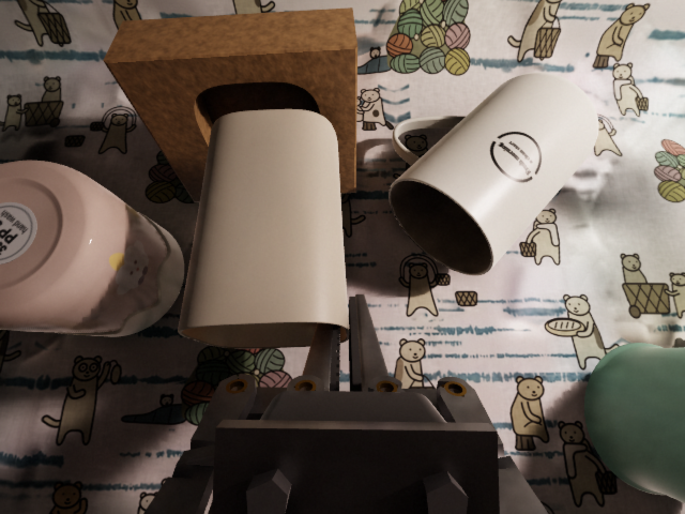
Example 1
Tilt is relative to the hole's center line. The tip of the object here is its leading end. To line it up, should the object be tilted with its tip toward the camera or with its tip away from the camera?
Tilt it 8° with its tip away from the camera.
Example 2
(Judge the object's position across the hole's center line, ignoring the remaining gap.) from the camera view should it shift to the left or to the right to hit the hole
to the left
